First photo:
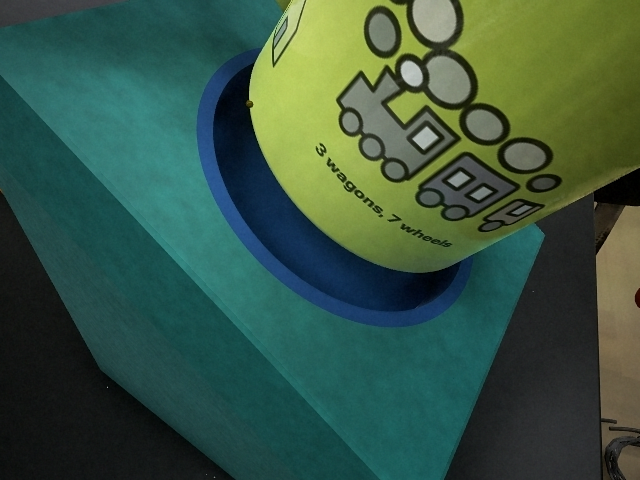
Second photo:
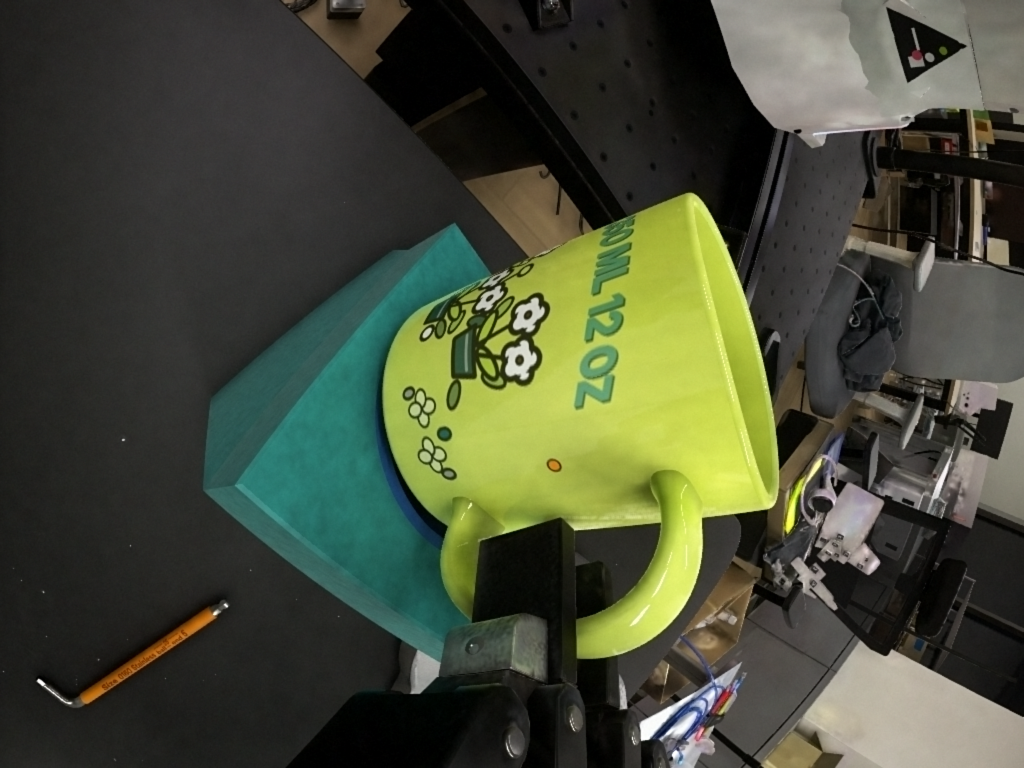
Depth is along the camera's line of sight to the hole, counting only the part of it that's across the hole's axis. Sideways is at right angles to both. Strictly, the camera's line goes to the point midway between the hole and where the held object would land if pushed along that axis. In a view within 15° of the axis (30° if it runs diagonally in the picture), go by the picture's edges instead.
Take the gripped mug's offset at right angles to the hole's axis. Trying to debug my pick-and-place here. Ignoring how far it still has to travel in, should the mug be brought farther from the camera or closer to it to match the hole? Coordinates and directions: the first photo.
Closer
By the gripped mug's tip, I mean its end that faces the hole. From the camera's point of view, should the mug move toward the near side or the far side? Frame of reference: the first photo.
Toward the near side.
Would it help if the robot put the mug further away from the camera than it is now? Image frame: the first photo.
No
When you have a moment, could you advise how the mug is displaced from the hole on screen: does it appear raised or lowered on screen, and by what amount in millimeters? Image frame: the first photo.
Raised, 1 mm
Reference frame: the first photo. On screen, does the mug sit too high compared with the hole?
Yes
